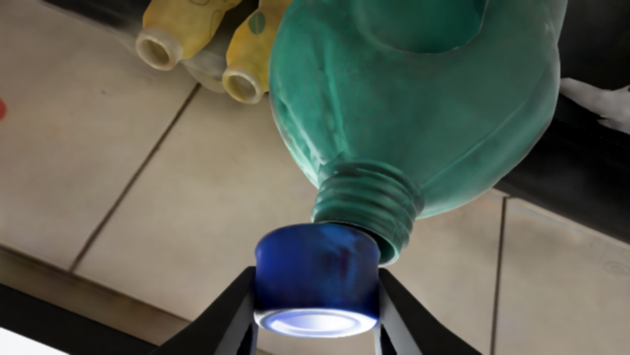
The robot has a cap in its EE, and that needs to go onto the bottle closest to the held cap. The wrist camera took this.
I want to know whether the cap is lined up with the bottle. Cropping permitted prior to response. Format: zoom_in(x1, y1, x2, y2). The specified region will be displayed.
zoom_in(210, 95, 470, 355)
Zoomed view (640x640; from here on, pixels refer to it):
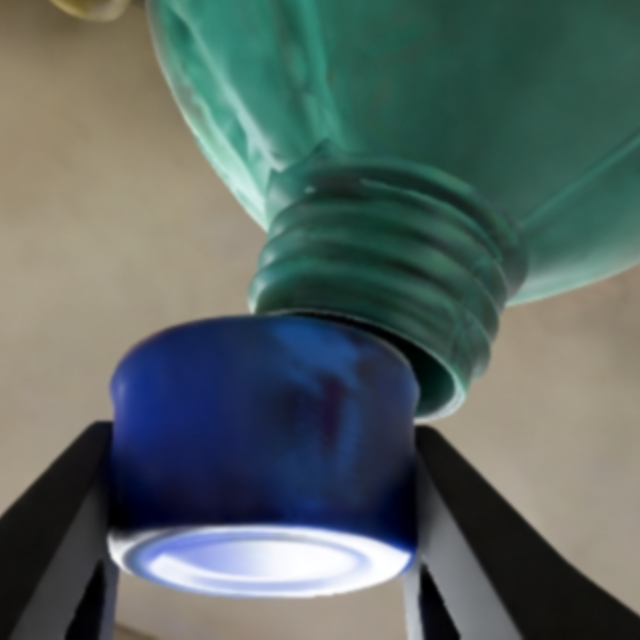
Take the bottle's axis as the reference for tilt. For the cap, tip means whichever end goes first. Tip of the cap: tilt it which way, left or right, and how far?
17.6° to the right
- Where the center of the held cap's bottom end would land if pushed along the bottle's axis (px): (282, 331)
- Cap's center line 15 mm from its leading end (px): (262, 514)
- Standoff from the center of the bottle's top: 6.8 mm
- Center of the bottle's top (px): (353, 368)
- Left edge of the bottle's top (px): (246, 331)
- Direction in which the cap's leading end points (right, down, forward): [0.02, -0.83, 0.56]
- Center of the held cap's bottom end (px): (264, 382)
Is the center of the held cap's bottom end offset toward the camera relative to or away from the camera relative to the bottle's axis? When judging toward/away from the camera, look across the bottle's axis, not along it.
Toward
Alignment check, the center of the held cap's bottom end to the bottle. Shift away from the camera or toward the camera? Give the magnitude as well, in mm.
3.3 mm away
